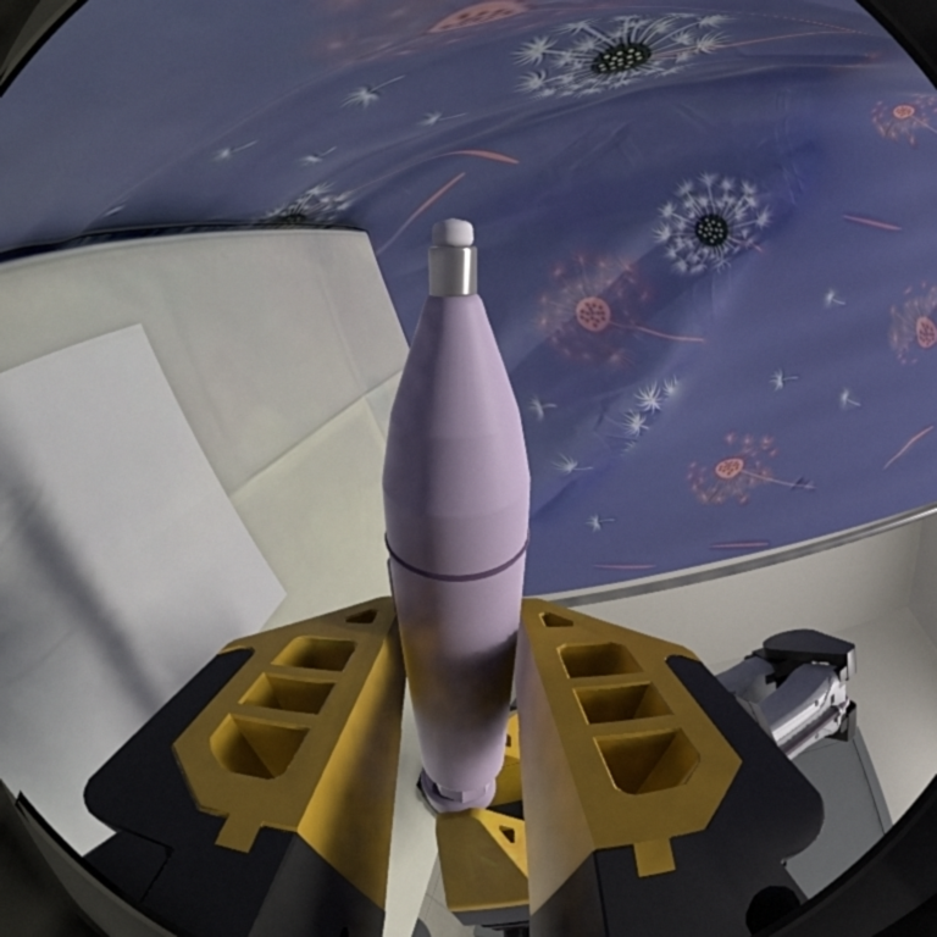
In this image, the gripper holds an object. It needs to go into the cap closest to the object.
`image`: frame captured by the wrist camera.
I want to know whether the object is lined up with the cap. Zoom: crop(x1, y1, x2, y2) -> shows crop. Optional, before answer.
crop(360, 640, 570, 850)
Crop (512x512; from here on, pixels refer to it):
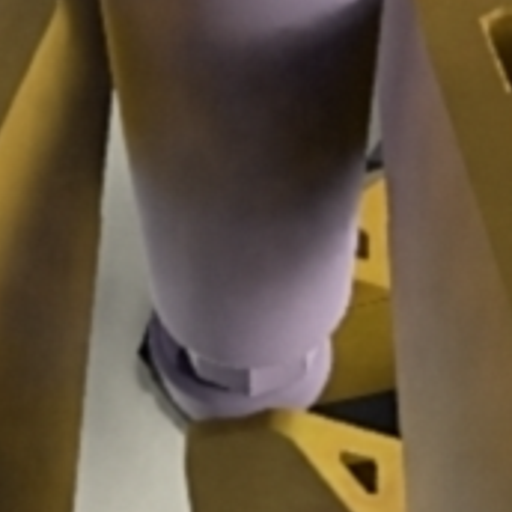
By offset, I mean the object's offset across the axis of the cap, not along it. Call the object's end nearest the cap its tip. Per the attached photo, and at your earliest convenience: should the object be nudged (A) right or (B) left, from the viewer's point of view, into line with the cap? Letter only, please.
B
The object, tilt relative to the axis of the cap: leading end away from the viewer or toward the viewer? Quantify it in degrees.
3° away
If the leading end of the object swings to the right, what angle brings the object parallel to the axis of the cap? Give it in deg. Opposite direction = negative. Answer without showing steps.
5
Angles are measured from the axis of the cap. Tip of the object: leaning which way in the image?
Left
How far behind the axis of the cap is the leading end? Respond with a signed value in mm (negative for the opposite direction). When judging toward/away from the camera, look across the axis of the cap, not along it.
-3
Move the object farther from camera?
Yes
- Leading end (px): x=252, y=333
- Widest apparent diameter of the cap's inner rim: 152 px
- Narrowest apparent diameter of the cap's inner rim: 128 px
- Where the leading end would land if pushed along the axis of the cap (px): x=254, y=339
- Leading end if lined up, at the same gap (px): x=233, y=317
